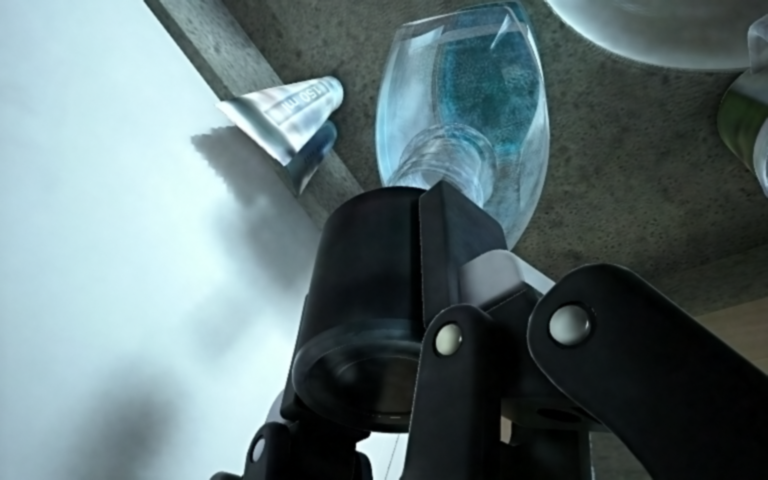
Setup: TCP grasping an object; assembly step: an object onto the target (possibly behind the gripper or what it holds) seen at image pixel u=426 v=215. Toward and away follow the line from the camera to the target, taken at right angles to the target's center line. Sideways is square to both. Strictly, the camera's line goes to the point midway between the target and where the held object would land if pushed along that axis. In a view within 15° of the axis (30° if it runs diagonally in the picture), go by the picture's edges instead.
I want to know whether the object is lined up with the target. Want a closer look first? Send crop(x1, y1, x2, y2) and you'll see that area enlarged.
crop(120, 10, 590, 480)
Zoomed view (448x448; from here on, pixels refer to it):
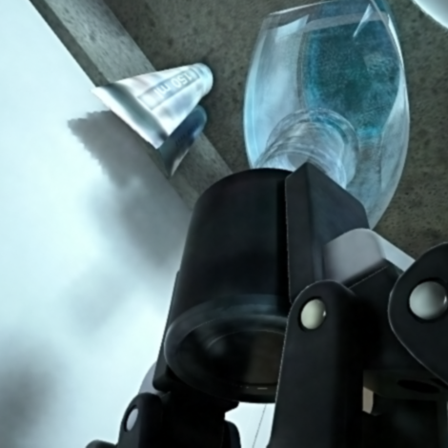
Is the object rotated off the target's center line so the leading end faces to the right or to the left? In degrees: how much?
Left, 17°
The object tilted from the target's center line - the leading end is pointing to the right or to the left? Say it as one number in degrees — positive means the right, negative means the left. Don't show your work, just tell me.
-17
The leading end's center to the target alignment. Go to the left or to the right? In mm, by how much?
Right, 3 mm
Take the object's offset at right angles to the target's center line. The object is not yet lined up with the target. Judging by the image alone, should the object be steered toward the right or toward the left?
Toward the right
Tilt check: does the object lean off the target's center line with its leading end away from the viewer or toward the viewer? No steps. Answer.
Toward
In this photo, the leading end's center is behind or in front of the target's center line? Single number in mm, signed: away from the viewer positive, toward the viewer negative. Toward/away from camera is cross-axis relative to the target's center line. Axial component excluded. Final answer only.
-6
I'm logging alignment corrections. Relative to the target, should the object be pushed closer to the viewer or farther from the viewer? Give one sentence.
It should be pushed farther from the viewer.
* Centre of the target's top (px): (291, 196)
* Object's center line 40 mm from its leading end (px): (257, 354)
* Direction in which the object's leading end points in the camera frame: [0.06, -0.67, 0.74]
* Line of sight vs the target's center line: 29°
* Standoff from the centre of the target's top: 35 mm
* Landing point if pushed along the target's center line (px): (290, 177)
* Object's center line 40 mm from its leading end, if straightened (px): (213, 322)
